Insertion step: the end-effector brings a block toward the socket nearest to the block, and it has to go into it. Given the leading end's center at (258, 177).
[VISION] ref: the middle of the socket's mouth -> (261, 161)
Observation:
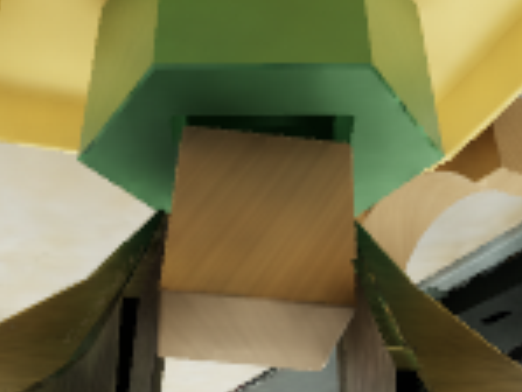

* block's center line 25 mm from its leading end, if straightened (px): (259, 311)
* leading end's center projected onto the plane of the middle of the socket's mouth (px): (258, 162)

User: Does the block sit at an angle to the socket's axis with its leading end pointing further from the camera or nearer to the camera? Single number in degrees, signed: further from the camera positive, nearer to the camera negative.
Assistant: 3

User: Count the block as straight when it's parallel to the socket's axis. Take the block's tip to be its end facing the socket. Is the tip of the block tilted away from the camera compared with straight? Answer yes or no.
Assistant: yes
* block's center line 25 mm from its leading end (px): (250, 307)

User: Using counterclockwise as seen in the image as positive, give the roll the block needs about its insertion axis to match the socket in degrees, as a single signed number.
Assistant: 7

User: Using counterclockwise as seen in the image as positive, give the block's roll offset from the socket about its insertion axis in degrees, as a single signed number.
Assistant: -7
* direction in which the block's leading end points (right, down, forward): [0.04, -0.75, 0.65]

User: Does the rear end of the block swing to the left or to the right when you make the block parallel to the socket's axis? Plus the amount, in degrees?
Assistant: right, 3 degrees

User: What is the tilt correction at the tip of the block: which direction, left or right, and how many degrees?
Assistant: Left, 3°

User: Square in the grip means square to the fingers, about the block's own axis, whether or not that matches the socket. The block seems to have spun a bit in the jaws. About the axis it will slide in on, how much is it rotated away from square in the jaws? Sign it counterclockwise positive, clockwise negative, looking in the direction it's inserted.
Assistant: -6°

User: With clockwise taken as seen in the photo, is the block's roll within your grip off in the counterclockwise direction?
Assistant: No
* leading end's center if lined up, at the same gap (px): (262, 175)
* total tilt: 5 degrees
